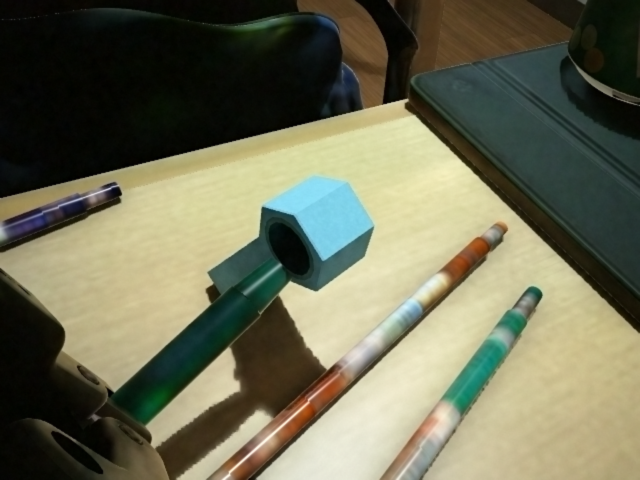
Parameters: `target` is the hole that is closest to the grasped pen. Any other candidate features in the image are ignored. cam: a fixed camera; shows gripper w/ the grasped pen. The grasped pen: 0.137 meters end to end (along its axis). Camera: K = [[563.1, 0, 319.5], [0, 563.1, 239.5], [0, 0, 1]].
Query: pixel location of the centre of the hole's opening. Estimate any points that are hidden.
(288, 249)
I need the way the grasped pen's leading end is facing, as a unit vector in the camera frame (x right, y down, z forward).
[0.70, -0.65, 0.29]
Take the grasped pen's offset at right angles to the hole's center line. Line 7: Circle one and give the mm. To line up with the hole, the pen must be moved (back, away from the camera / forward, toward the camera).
Forward, toward the camera, 5.2 mm
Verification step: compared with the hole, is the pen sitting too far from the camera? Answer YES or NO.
YES
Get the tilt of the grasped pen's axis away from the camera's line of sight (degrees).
77.8
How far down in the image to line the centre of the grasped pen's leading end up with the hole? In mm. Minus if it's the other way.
-3.3
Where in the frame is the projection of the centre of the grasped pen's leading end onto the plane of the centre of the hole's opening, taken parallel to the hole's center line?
(287, 263)
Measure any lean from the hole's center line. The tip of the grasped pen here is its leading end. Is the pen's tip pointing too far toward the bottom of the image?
No
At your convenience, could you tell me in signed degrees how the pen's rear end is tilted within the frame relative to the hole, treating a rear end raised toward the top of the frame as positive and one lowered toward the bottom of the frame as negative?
-9.1°
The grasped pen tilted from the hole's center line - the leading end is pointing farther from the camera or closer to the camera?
Closer
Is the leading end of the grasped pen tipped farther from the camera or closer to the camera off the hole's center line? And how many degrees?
14.7 deg closer
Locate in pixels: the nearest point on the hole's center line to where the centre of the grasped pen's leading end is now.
(281, 253)
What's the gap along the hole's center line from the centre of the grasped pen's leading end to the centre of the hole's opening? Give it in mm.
2.6 mm
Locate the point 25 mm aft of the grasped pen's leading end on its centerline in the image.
(215, 329)
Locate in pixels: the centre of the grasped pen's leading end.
(281, 268)
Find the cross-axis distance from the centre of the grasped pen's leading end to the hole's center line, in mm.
6.1
